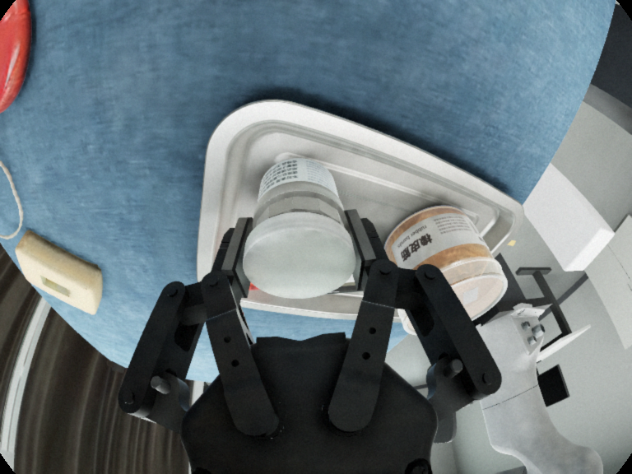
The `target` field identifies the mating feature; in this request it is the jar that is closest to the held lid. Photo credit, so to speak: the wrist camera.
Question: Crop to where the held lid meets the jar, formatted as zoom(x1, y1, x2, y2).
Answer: zoom(210, 160, 380, 330)
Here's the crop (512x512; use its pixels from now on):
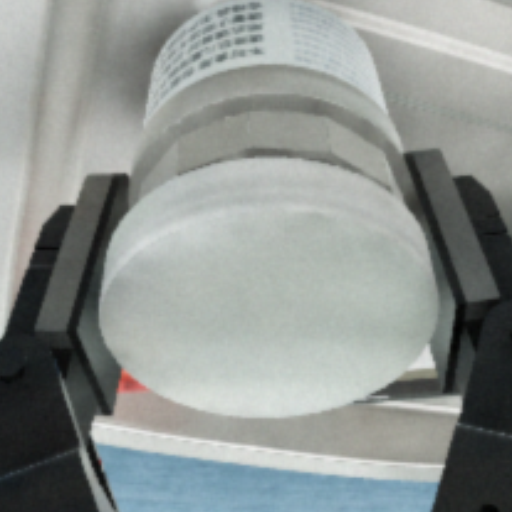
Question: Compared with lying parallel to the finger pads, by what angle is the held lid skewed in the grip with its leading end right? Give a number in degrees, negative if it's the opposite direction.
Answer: 0
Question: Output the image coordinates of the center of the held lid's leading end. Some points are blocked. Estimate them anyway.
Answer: [267, 279]
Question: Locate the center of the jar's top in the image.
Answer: [272, 254]
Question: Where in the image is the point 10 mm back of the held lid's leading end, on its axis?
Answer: [269, 328]
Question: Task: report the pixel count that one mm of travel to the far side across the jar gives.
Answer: 4.1
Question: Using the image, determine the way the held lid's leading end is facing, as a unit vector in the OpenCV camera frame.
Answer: [-0.07, -0.72, 0.69]
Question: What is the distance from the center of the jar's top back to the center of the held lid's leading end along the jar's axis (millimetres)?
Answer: 5 mm
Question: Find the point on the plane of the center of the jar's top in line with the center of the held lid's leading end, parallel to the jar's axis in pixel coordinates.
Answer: [266, 254]
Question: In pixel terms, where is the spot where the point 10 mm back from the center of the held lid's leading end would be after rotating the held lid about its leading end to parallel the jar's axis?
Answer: [270, 328]
